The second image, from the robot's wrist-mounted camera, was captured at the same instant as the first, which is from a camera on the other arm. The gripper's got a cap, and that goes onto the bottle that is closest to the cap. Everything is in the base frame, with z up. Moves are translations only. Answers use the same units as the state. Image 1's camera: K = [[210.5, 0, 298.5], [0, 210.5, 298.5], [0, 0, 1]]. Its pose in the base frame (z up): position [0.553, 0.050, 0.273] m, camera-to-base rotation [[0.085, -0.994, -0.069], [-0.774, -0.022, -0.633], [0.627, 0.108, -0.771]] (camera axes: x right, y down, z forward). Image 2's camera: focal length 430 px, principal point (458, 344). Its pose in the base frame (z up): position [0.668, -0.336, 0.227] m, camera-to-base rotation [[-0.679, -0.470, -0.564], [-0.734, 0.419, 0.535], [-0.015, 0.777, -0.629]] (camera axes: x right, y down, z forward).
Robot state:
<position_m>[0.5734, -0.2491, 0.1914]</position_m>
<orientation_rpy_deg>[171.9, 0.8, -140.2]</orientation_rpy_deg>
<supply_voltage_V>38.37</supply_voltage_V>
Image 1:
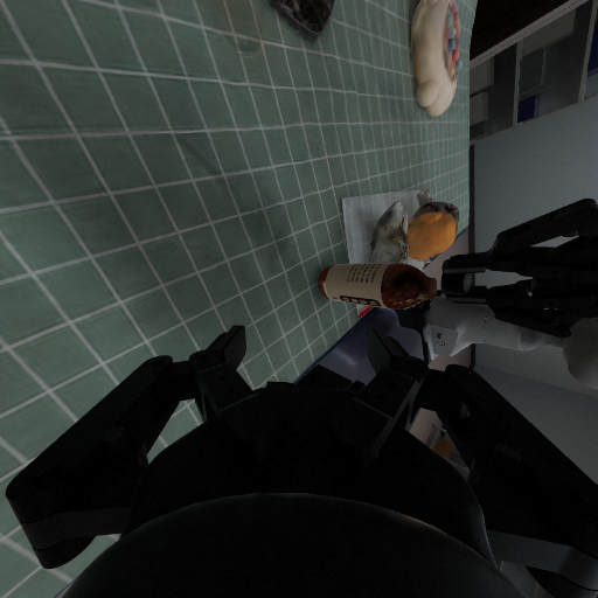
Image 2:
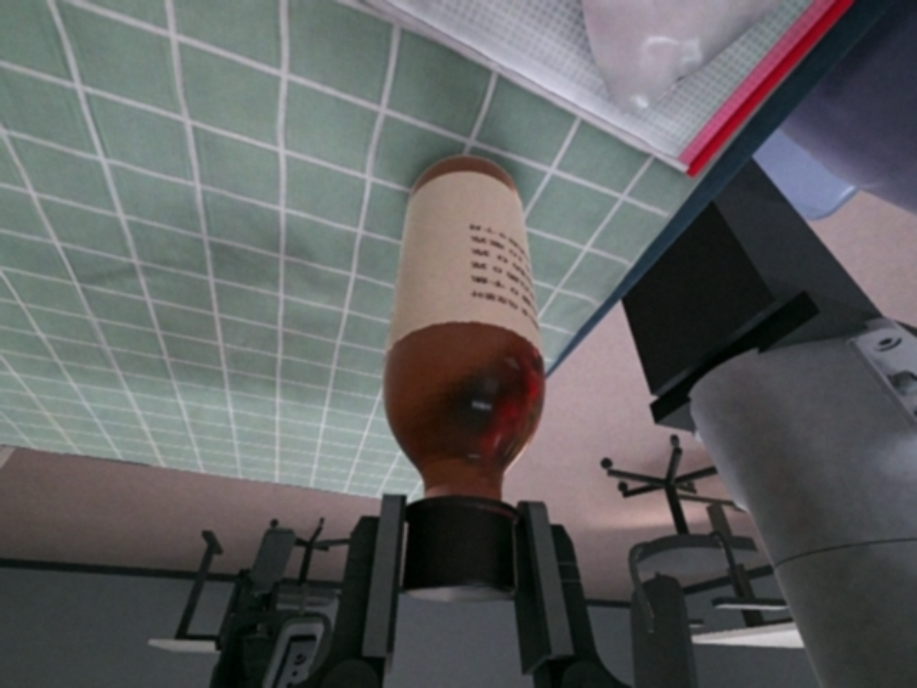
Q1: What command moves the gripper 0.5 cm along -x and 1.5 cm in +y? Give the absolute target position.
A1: [0.5684, -0.2341, 0.1914]

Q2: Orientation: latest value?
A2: [171.9, 0.8, -140.2]
